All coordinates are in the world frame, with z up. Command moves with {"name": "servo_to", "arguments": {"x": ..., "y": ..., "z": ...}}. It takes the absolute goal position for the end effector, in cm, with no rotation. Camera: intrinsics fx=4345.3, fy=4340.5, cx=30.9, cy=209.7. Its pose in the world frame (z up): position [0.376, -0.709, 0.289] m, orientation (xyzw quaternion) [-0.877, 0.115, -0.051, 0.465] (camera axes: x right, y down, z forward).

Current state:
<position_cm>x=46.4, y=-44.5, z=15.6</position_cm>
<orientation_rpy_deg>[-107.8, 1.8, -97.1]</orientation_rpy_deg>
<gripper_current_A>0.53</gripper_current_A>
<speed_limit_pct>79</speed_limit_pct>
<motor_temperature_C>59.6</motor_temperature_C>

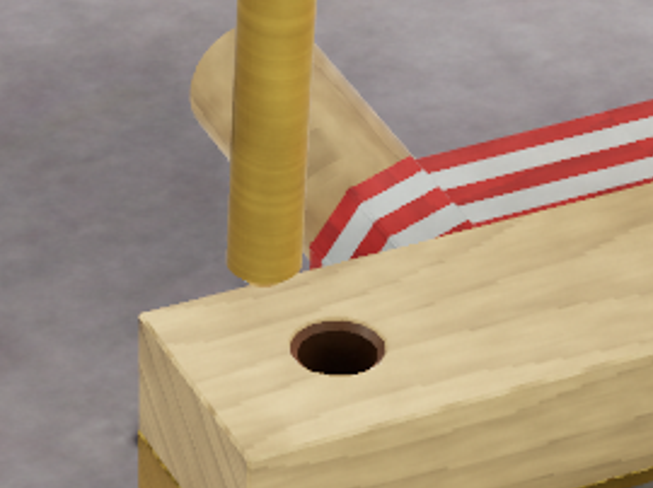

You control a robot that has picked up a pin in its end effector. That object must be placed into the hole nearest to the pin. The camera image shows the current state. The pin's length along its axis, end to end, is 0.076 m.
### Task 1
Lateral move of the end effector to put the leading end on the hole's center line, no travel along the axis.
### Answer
{"name": "servo_to", "arguments": {"x": 47.2, "y": -44.2, "z": 15.6}}
